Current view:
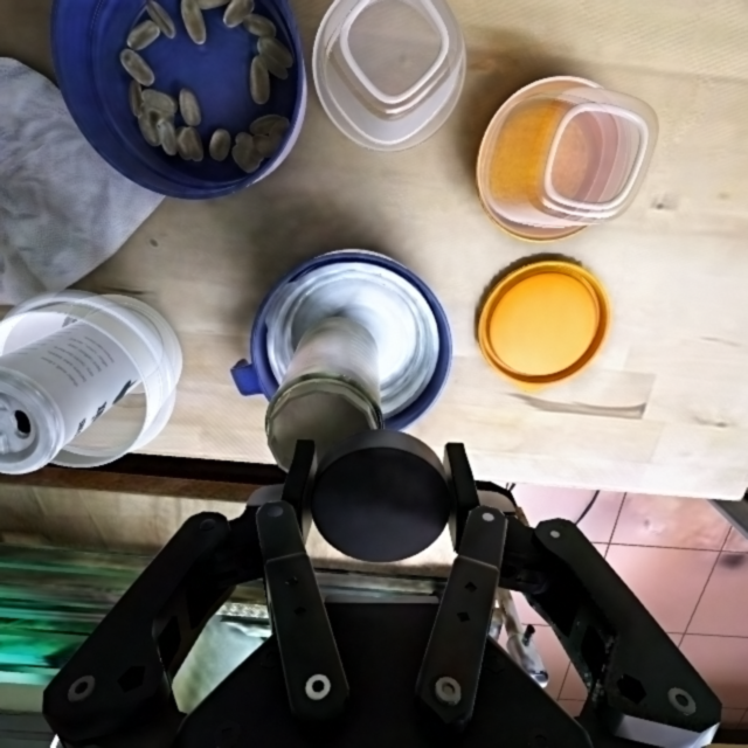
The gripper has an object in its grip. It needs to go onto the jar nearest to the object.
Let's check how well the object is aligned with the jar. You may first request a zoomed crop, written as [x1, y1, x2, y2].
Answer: [140, 250, 570, 680]
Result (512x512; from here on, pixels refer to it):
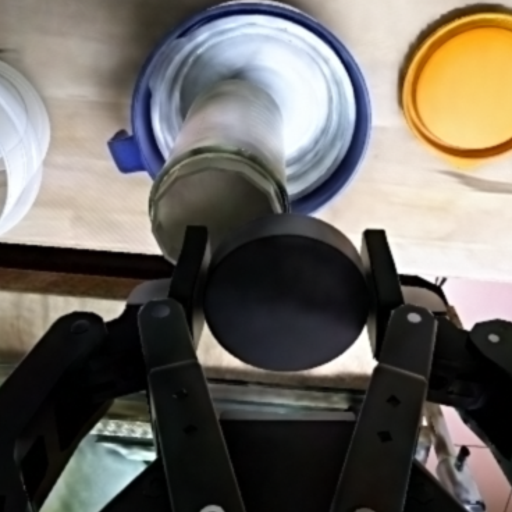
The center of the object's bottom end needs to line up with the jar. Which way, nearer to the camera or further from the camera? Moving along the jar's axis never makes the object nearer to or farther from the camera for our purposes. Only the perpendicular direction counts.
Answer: nearer
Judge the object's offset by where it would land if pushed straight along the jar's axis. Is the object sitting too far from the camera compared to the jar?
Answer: Yes
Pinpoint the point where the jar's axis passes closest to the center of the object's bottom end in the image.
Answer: (211, 253)
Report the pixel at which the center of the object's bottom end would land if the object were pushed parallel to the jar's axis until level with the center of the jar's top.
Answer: (285, 254)
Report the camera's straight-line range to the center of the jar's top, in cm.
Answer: 19.5 cm
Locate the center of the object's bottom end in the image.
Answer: (285, 282)
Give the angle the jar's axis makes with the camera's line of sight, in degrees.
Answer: 30°
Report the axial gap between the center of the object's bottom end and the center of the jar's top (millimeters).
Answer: 16.6 mm
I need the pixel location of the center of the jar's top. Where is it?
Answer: (216, 226)
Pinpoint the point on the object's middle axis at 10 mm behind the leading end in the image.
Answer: (286, 302)
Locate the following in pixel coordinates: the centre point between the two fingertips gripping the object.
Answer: (285, 244)
